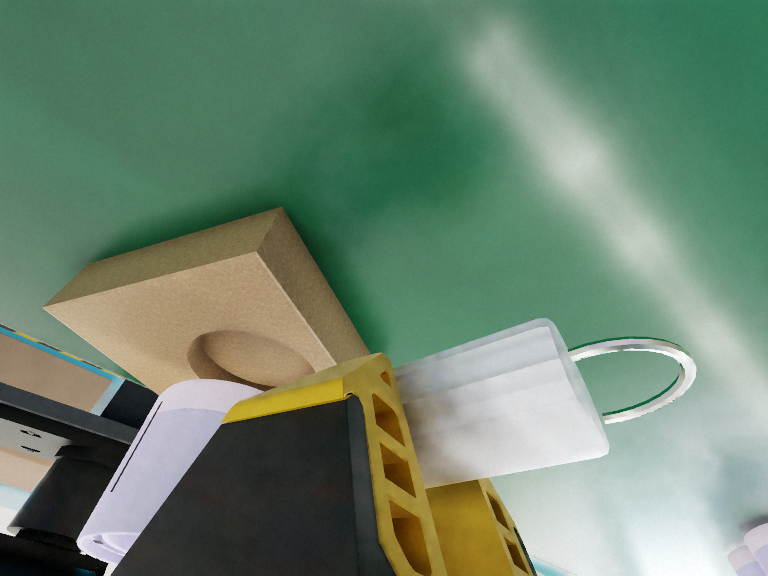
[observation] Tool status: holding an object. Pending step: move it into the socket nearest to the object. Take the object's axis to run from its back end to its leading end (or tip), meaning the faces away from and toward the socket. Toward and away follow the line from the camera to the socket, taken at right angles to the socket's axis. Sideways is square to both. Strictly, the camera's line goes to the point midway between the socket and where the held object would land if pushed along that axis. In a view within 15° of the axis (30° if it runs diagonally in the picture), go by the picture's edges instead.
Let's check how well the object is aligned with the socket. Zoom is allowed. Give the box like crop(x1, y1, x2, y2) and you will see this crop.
crop(120, 260, 380, 520)
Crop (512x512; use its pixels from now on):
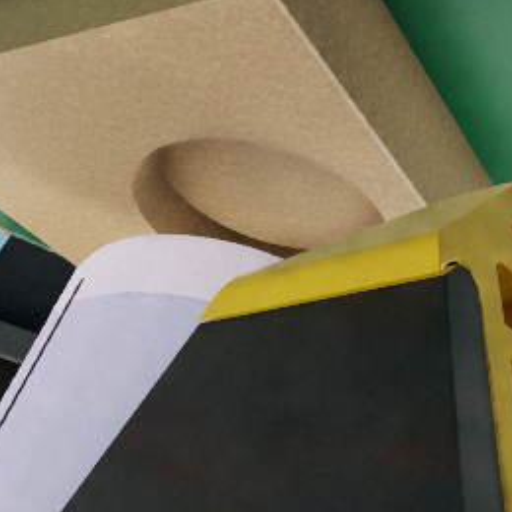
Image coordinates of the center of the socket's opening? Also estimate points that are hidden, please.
(263, 222)
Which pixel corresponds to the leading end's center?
(223, 311)
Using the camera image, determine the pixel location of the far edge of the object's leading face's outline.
(201, 365)
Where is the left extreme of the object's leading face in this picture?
(80, 271)
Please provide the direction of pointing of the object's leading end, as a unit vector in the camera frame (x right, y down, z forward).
[0.06, -0.67, 0.74]
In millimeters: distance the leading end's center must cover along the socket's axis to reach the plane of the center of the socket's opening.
30.8 mm
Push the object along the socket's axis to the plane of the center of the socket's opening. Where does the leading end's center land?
(269, 200)
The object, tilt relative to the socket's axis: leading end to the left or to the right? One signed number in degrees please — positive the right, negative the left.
-1.3
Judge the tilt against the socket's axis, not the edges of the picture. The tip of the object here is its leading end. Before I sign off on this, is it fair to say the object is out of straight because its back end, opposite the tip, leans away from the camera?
No
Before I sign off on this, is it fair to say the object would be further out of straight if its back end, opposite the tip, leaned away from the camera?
No
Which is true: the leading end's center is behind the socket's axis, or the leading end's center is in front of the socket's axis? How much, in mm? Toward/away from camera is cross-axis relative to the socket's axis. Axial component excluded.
in front, 11.2 mm
